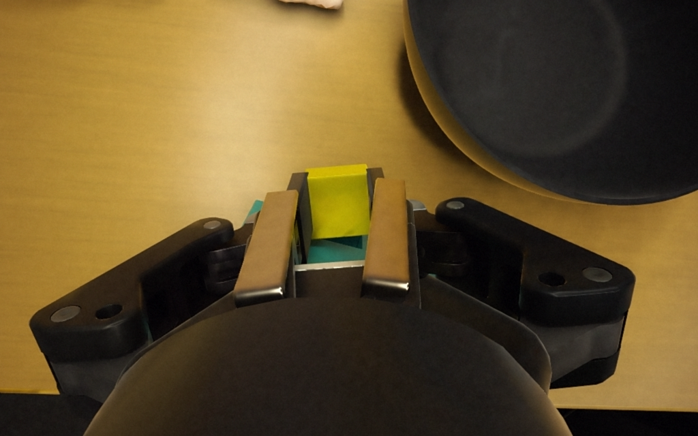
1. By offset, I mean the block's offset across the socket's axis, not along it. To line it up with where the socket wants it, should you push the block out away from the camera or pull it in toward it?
Push out
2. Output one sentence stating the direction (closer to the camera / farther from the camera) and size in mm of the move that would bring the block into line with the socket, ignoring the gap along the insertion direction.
Move it 11.0 mm farther from the camera.
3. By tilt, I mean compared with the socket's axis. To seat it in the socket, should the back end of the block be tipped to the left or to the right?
right
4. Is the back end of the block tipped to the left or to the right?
left
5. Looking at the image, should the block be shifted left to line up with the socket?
Yes
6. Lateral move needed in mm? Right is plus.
-3.6 mm
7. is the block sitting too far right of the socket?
yes
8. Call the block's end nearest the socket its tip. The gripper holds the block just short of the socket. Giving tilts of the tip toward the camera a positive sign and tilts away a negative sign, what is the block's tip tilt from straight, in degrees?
+2°
